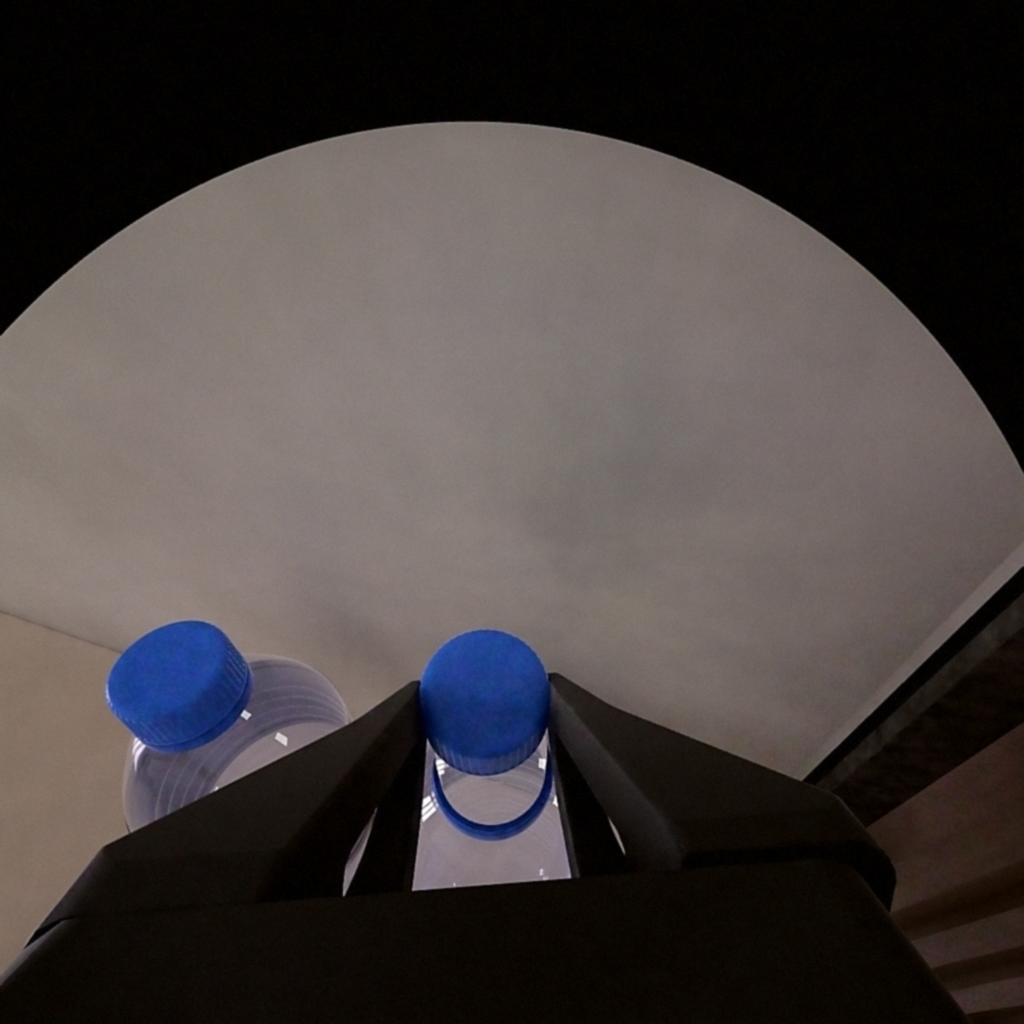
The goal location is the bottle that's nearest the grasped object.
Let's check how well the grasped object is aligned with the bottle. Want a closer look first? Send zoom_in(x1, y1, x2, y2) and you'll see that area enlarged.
zoom_in(340, 610, 620, 890)
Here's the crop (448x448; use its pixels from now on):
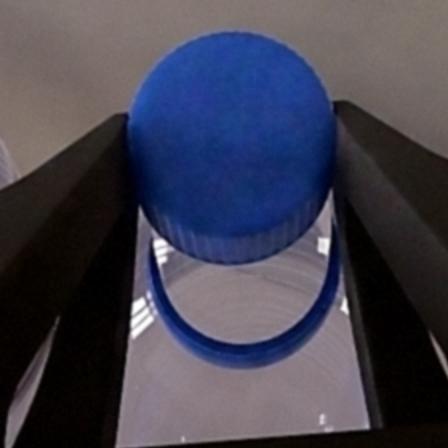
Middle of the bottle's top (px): (242, 220)
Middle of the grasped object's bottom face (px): (233, 156)
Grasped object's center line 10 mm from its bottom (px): (231, 131)
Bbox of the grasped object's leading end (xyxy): [132, 62, 334, 266]
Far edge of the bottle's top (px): (236, 135)
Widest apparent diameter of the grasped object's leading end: 207 px
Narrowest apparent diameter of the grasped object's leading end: 200 px
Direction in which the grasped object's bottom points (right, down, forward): [-0.01, 0.63, 0.77]
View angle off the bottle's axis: 22°
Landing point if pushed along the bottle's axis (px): (234, 169)
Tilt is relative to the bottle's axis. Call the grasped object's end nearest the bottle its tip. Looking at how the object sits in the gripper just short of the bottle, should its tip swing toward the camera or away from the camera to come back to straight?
Its tip should swing 7° toward the camera.
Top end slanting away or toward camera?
toward
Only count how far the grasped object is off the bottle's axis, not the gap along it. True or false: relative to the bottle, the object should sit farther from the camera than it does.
False
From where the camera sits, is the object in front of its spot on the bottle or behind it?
behind
